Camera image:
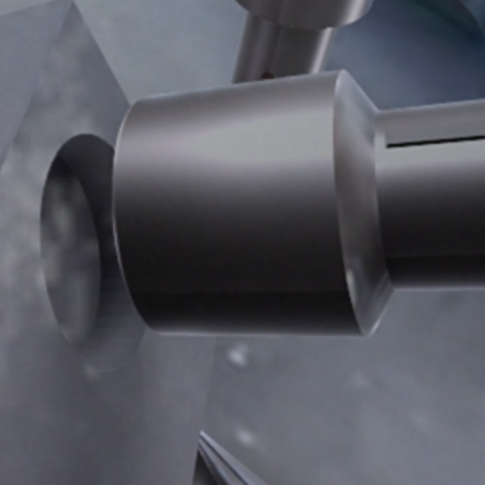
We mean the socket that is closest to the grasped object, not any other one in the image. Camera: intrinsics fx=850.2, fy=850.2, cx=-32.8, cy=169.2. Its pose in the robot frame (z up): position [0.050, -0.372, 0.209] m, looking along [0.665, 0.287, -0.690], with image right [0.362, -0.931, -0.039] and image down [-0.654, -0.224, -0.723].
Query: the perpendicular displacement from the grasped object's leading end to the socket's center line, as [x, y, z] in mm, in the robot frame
[-3.7, -1.6, -3.0]
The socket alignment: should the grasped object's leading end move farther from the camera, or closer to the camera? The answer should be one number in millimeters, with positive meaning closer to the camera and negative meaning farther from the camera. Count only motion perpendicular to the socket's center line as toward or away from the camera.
0
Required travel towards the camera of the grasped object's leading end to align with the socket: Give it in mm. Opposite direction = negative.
0
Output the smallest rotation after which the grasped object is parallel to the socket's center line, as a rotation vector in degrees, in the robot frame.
[-5, 0, -1]
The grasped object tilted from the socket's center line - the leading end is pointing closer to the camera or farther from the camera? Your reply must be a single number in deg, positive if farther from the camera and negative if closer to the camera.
-4
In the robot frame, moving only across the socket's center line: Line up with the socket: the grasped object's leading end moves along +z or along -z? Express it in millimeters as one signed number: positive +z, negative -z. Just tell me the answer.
-3
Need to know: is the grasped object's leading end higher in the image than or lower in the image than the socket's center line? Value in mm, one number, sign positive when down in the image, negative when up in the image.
-5
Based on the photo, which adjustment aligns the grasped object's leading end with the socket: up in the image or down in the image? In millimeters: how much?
5 mm down
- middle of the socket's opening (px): x=102, y=250
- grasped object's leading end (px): x=156, y=214
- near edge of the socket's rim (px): x=41, y=258
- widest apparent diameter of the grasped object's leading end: 238 px
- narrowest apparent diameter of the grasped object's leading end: 81 px
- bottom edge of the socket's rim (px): x=116, y=370
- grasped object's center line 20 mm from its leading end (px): x=282, y=206
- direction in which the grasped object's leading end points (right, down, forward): [-0.85, 0.09, 0.52]
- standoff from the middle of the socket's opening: 10 mm
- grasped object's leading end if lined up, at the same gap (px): x=159, y=244
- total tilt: 5 deg
